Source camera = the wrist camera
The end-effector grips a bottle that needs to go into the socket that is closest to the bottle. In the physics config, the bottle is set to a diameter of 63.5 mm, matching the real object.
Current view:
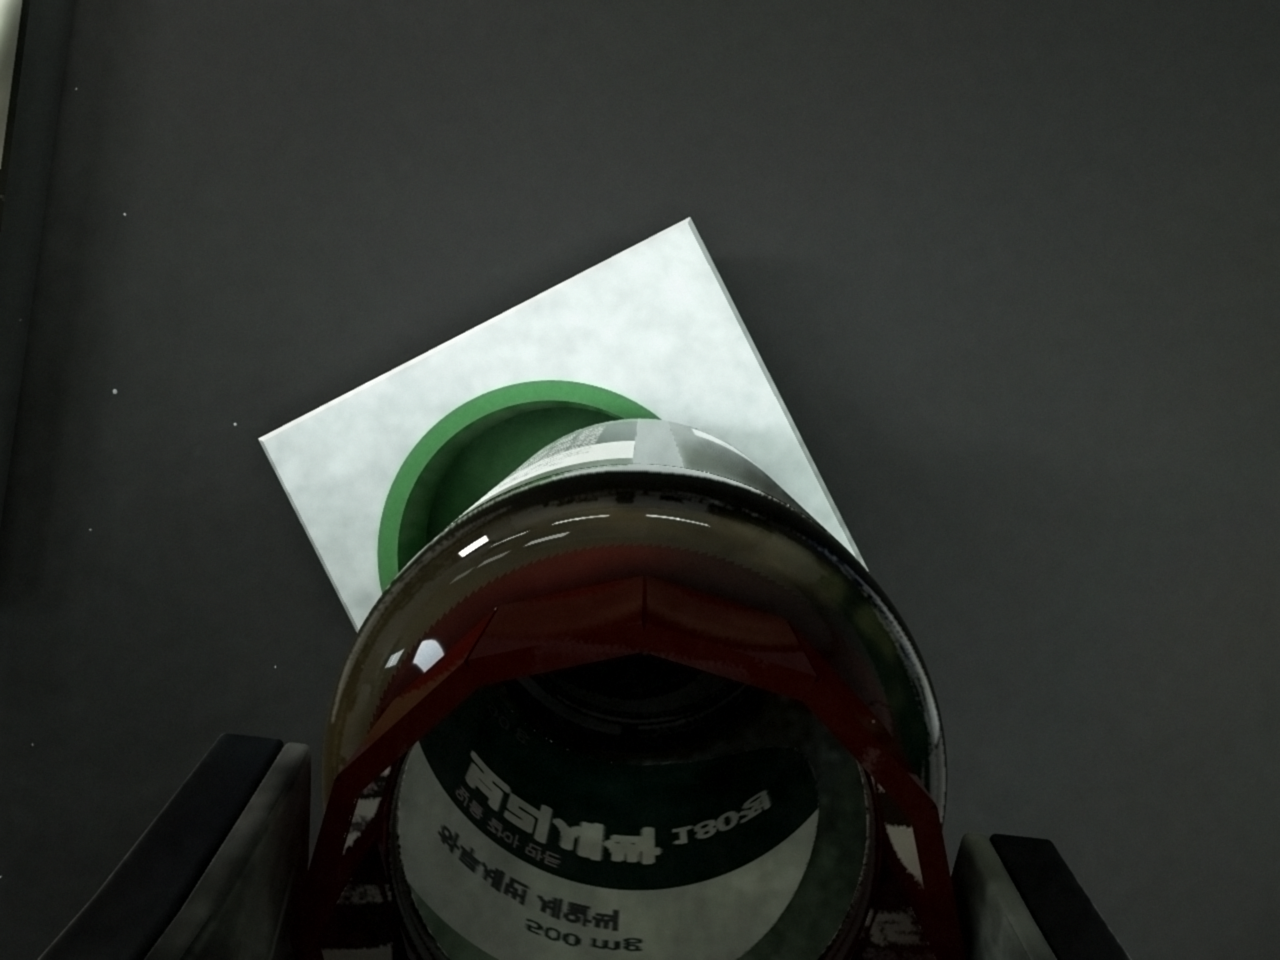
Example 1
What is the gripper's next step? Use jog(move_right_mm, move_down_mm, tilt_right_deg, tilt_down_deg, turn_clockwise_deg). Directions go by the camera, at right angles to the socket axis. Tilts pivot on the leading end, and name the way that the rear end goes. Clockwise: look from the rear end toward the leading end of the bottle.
jog(-19.0, -3.4, -1, -6, 0)
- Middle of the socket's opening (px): [551, 555]
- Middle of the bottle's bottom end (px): [640, 580]
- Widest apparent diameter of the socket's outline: 309 px
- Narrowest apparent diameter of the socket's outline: 306 px
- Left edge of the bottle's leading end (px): [484, 580]
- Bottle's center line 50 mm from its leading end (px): [637, 665]
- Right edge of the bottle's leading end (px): [795, 580]
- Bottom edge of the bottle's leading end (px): [640, 729]
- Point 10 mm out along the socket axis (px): [545, 560]
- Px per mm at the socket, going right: 4.7
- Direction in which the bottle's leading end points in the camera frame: [0.01, -0.13, 0.99]
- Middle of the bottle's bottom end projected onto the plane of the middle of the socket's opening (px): [641, 571]
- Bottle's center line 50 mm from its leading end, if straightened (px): [632, 627]
